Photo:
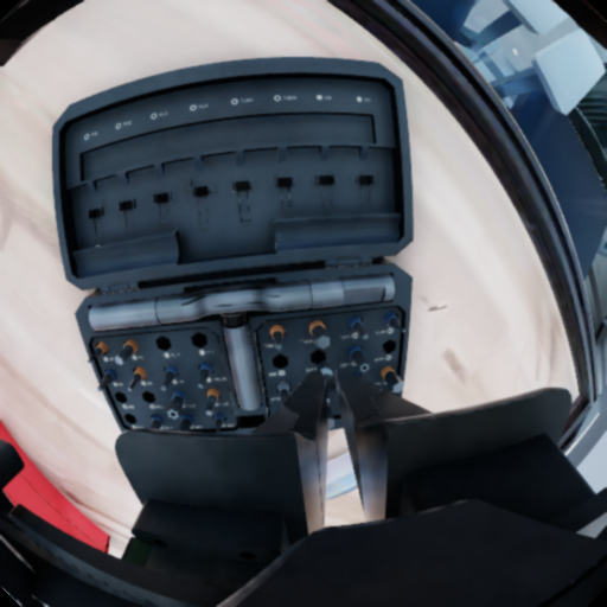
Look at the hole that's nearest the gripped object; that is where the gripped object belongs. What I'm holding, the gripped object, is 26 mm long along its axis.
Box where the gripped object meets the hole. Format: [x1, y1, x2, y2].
[260, 310, 380, 430]
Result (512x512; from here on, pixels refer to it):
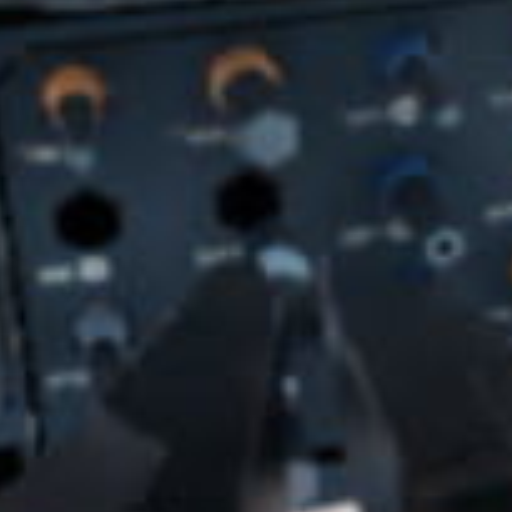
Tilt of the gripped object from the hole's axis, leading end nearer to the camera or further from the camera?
Further
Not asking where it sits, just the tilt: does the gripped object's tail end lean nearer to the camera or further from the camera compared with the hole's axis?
Nearer
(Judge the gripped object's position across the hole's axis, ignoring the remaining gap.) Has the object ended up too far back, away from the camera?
No
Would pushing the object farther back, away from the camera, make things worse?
No
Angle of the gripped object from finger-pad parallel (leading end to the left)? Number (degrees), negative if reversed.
1.2
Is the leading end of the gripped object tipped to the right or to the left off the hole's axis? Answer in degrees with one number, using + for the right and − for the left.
1.4
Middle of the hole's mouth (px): (249, 202)
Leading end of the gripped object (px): (269, 249)
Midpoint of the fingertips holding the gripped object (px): (286, 326)
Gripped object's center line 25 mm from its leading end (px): (296, 340)
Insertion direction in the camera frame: [-0.13, -0.31, 0.94]
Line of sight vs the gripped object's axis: 17.7°
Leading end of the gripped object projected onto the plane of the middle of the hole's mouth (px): (242, 178)
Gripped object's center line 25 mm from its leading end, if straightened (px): (328, 405)
